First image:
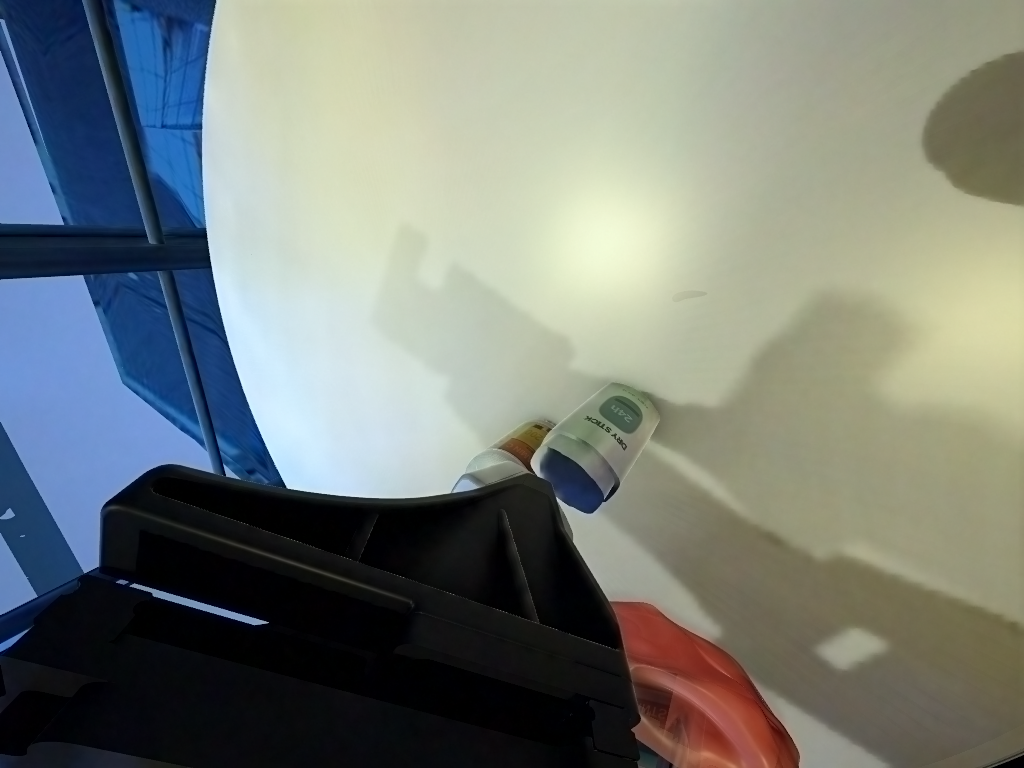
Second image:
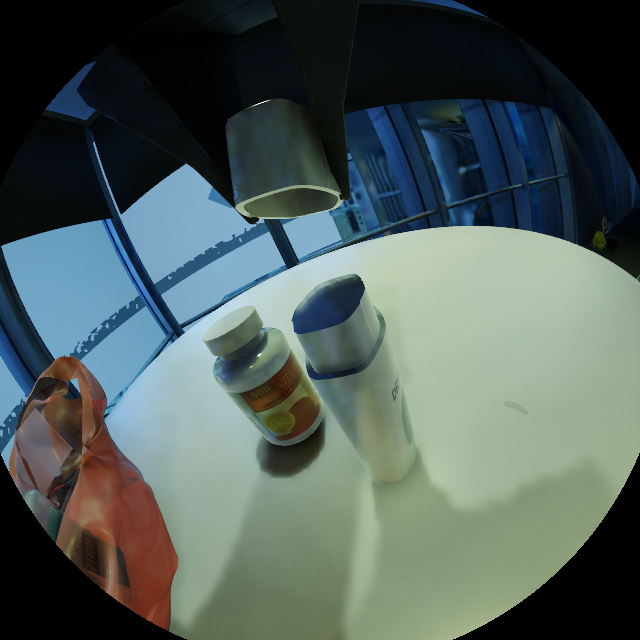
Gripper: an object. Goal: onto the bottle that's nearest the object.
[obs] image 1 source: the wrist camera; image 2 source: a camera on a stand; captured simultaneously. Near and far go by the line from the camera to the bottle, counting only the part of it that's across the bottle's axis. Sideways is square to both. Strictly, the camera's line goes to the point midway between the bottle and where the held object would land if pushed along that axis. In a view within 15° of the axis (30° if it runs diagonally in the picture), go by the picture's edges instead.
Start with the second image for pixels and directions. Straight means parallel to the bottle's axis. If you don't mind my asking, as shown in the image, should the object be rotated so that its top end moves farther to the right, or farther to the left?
Its top end should move 12° farther to the left.
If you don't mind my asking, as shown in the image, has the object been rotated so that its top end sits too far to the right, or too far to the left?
Its top end sits 12° too far to the right.
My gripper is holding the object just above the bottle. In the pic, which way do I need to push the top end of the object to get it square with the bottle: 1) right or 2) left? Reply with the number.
2
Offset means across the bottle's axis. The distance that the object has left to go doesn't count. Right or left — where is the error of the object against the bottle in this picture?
Right
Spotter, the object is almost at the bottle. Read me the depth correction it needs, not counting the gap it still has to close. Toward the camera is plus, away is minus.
+2.7 mm
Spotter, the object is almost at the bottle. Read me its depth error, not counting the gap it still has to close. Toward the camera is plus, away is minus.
-2.7 mm
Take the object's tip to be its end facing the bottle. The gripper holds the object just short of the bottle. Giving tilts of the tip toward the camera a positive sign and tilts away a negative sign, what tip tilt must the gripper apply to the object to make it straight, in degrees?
-10°
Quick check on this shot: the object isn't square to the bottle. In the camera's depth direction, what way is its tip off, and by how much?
Toward the camera, 10°
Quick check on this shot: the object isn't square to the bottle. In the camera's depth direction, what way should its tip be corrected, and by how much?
Away from the camera, 10°
